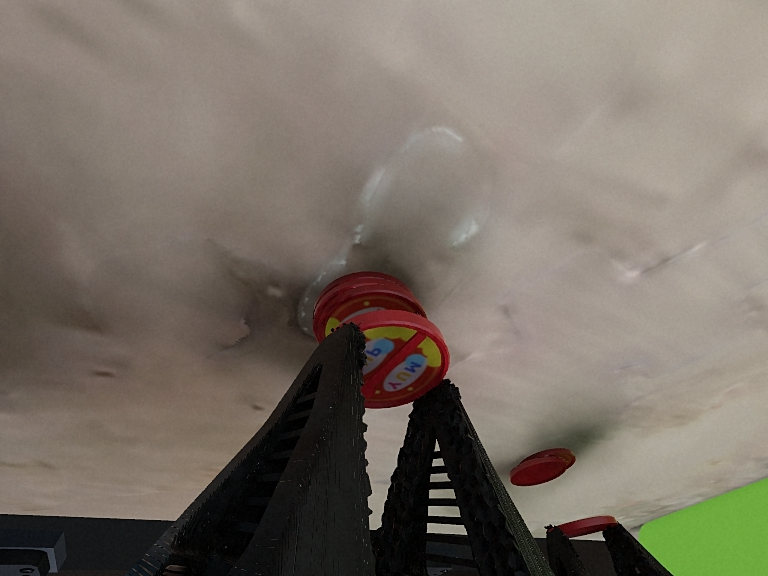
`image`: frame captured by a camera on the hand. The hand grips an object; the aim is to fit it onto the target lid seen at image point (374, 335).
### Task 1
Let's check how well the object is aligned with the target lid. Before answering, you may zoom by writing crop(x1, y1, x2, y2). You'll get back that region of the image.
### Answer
crop(250, 210, 470, 430)
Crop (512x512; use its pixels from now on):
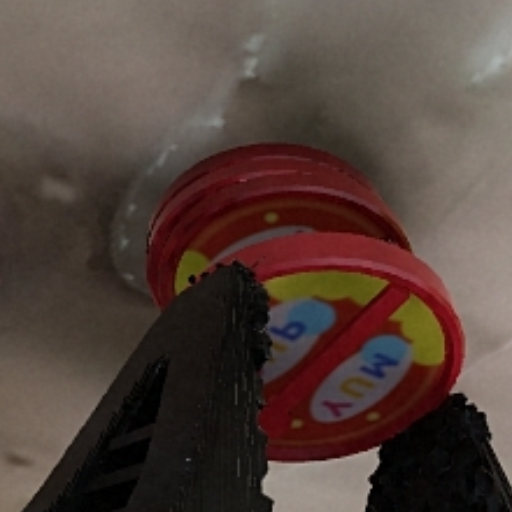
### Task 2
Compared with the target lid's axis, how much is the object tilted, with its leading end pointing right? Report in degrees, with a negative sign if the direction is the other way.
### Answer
0
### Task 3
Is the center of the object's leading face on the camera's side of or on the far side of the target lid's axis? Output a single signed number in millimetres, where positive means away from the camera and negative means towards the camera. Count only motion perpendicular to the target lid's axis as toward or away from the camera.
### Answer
-3.9
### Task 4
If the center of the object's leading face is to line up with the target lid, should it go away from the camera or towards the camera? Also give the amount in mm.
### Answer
Away, 3.9 mm
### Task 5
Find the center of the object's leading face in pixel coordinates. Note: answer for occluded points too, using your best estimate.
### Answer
(311, 345)
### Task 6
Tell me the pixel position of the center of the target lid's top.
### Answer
(289, 291)
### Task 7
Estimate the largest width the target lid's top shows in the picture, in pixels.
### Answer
258 px
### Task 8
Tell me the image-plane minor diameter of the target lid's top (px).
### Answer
184 px
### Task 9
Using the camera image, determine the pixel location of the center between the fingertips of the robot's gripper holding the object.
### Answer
(335, 348)
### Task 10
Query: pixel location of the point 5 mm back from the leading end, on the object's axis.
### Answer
(314, 368)
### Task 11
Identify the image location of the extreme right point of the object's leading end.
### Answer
(455, 327)
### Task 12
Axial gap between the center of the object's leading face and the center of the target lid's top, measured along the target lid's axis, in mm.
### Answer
17.2 mm
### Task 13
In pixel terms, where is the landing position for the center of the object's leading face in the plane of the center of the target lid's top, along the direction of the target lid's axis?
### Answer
(302, 274)
